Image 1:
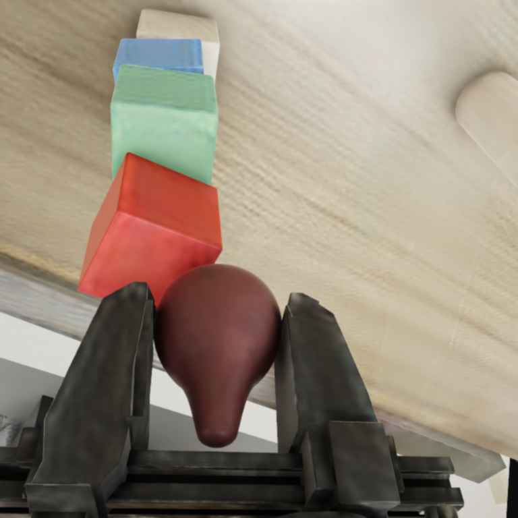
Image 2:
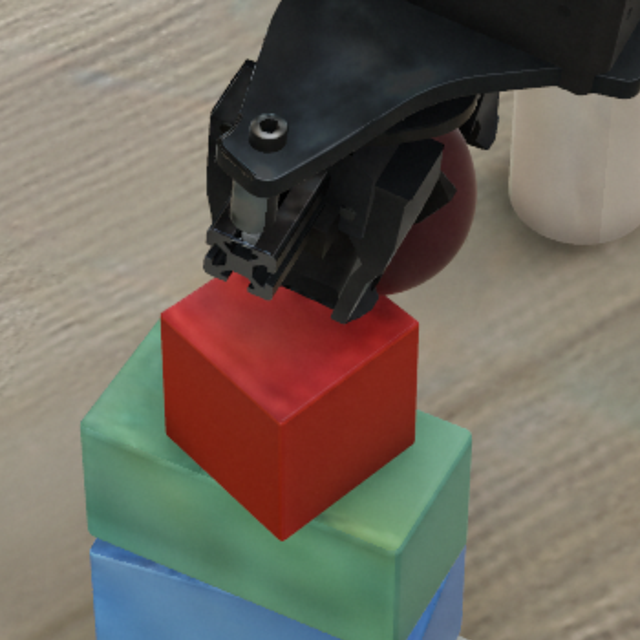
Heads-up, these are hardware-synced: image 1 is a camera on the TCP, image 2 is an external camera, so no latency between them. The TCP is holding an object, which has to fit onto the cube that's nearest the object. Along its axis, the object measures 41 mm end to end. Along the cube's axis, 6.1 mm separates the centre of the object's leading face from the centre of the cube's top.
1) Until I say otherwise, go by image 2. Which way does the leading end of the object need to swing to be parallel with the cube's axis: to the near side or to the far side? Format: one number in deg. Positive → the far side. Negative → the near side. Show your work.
If it were straight, the object would be seen about 43° from end-on
It's seen about 39° from end-on
Its tail end leans 43 - 39 = 4° to the near side, so its leading end points to the far side
=> -4
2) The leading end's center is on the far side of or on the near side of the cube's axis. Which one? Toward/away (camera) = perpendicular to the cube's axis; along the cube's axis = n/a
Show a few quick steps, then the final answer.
Image 2: leading end at (370, 226), cube at (287, 319)
Image 1: leading end at (218, 302), cube at (149, 270)
Let g be the gap along the axis, d the offset away from image 2's camera, and s the offset to the right in image 2
s ≈ 12.9 mm
In image 2 it looks 14.4 mm out along the axis: 0.66 g + 0.75 d - 0.01 s = 14.4
In image 1 it looks 7.4 mm out along the axis: 0.65 g - 0.36 d + 0.66 s = 7.4
Solving: g = 6.1 mm, d = 14.0 mm
=> Far side
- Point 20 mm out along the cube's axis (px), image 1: (145, 325)
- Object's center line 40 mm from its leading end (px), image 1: (217, 439)
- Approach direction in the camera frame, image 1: [-0.11, -0.64, 0.76]
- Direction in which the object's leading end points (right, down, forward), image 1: [-0.05, -0.65, 0.76]
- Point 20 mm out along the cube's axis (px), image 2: (286, 232)
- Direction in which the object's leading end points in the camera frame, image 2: [0.02, 0.61, 0.79]
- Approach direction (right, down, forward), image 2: [0.02, 0.66, 0.75]
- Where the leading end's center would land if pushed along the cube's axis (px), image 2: (370, 253)
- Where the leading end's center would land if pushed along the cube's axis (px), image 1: (217, 287)
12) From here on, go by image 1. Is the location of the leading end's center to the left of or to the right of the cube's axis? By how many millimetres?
Right, 17.9 mm
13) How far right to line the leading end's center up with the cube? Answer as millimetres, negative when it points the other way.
-17.9
